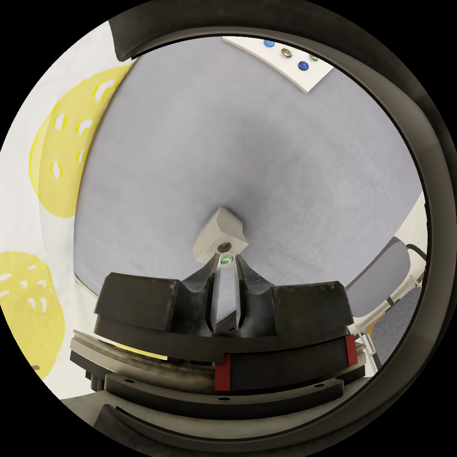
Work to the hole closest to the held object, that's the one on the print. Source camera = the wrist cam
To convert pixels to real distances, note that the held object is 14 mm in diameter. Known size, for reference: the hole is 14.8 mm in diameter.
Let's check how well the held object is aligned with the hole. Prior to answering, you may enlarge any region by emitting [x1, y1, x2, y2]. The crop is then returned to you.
[160, 200, 260, 300]
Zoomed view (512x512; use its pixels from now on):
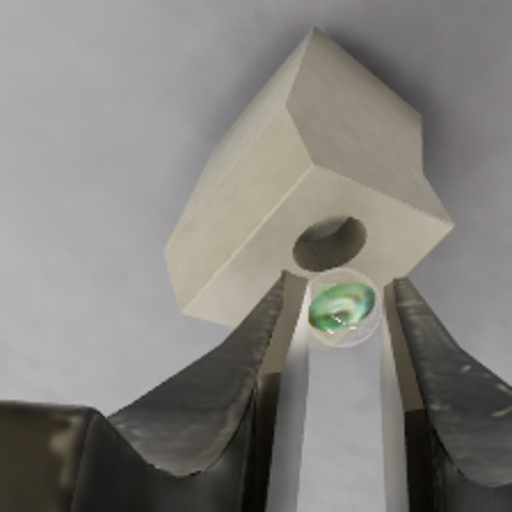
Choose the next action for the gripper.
Shift the held object 3 mm right and 2 mm farther from the camera. Then guide it straight in.
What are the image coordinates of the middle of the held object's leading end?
(329, 278)
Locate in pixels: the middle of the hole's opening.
(330, 244)
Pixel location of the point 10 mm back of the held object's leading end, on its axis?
(347, 320)
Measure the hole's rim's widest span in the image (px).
79 px
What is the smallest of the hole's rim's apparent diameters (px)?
49 px
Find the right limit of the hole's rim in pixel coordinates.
(366, 228)
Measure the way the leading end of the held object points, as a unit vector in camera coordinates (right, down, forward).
[-0.32, -0.62, 0.72]
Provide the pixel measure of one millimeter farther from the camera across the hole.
3.3
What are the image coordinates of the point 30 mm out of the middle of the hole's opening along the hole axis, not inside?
(389, 370)
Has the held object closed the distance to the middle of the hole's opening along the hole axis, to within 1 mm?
no
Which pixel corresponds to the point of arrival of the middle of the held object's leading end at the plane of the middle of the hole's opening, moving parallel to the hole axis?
(314, 245)
